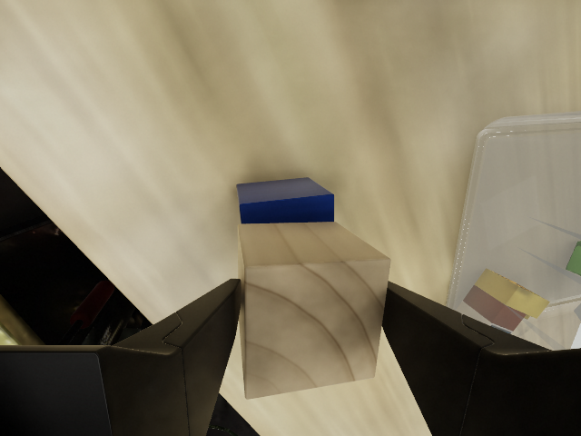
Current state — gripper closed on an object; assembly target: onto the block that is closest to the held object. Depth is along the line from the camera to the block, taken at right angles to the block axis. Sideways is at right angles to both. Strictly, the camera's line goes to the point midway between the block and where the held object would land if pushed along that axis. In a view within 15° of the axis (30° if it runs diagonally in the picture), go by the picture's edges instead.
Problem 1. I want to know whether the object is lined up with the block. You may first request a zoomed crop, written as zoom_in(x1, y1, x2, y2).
zoom_in(180, 130, 430, 380)
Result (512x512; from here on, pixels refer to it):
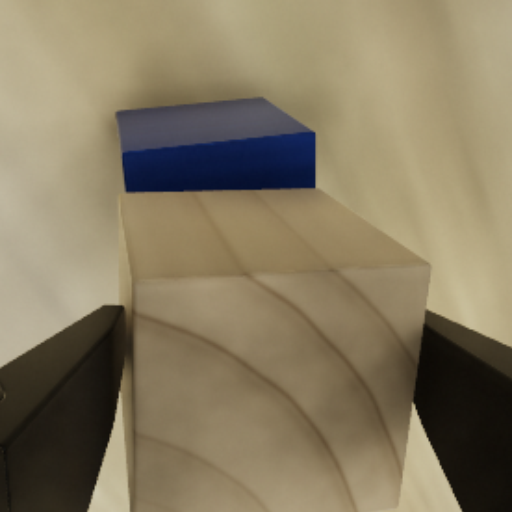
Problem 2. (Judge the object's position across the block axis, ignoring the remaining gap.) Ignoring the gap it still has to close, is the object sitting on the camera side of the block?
No
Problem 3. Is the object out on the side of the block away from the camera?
Yes
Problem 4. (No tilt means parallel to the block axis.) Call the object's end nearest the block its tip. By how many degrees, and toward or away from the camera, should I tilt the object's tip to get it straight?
4 degrees, toward the camera.
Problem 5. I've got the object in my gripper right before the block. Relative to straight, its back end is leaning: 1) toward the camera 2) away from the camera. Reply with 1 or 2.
1
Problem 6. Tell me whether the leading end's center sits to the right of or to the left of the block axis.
left
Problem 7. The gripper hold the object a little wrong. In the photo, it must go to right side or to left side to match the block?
Right side
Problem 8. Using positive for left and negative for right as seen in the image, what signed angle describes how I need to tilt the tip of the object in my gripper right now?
-2°
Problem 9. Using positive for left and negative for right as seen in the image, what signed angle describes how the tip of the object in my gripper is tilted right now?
2°
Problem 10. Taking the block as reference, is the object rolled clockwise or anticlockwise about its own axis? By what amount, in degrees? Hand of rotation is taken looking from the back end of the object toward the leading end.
clockwise, 6°
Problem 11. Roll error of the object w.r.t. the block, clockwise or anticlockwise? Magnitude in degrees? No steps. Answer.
clockwise, 6°
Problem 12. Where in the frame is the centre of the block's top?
(227, 233)
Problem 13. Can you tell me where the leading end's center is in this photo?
(219, 285)
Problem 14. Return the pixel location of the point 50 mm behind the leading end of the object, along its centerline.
(282, 408)
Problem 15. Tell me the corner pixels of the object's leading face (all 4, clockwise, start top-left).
(117, 192), (320, 187), (305, 364), (119, 383)
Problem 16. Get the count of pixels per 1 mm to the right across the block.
3.7
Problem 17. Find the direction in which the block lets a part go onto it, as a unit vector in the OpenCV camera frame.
[-0.21, -0.32, 0.92]
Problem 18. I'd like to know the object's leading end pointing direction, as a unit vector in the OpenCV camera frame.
[-0.23, -0.25, 0.94]
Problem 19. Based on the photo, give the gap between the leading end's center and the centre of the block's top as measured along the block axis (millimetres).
10 mm
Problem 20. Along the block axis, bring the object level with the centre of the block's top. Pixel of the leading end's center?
(212, 266)
